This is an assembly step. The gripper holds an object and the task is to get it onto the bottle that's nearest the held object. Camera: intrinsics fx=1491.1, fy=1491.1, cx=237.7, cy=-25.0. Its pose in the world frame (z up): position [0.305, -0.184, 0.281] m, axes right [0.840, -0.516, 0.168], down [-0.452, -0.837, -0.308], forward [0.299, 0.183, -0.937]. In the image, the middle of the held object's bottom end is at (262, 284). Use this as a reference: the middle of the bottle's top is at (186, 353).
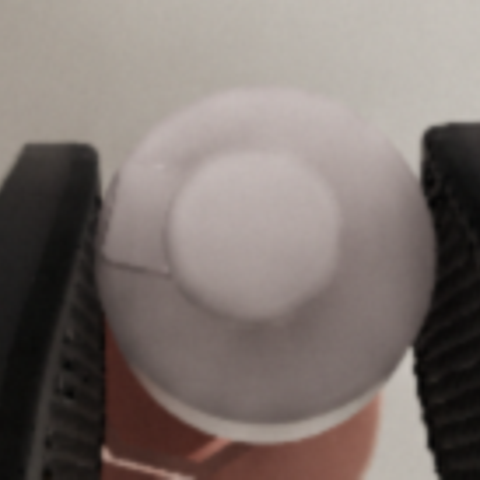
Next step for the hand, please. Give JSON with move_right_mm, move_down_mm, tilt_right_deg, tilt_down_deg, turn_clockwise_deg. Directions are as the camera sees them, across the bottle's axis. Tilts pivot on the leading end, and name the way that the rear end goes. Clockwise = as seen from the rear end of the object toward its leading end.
{"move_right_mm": -5.5, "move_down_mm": 5.2, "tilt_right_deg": 10, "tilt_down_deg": 5, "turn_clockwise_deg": 0}
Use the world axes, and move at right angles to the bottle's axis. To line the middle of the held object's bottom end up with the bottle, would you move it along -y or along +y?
-y
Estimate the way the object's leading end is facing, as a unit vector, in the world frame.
[0.10, -0.16, -0.98]
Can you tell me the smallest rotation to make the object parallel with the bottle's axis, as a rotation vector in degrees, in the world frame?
[9, 6, 0]
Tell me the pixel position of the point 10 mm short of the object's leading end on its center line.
(264, 257)
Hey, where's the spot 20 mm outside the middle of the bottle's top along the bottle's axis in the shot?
(223, 334)
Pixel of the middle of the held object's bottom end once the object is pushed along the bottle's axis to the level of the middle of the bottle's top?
(249, 292)
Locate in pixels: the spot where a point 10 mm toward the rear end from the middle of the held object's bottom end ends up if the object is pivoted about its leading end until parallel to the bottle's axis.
(286, 269)
